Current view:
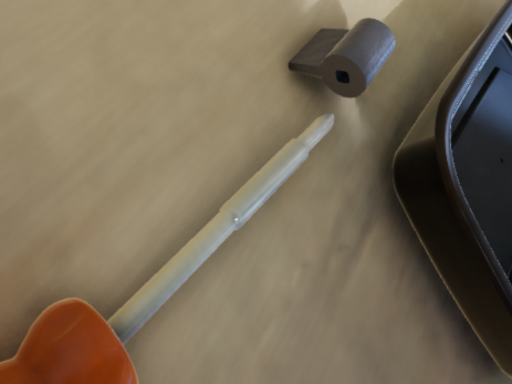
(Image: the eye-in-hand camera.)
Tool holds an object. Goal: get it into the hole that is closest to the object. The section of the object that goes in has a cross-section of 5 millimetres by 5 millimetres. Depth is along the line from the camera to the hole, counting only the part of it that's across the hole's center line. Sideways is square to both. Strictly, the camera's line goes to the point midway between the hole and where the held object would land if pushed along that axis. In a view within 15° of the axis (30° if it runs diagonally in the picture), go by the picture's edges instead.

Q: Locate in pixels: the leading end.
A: (332, 114)
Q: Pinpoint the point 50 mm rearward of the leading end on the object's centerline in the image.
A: (245, 202)
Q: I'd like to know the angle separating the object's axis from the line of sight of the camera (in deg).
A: 47 deg
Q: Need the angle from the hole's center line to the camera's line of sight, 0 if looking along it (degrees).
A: 44 deg
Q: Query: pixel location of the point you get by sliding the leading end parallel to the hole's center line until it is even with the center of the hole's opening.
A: (353, 87)
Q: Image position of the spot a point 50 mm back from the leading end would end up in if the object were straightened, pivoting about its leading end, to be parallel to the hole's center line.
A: (257, 215)
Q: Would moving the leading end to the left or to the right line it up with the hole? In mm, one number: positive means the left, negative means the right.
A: 6
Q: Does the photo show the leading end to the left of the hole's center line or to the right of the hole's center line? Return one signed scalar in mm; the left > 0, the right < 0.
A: -6
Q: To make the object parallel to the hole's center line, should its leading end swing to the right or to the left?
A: left
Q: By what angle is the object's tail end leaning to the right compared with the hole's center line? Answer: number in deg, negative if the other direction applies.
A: -6
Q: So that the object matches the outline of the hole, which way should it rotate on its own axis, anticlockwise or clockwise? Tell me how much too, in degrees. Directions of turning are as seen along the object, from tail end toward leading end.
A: Unclear from this view: somewhere between 23 deg clockwise and 6 deg anticlockwise. I'd look again from closer, or from another side.
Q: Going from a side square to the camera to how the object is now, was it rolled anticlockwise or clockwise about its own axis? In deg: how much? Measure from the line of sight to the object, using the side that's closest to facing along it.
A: Unclear from this view: probably between 51 deg clockwise and 23 deg clockwise. A closer look or another angle would help.
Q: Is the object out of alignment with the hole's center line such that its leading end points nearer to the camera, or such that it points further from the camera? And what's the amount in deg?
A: further, 1 deg
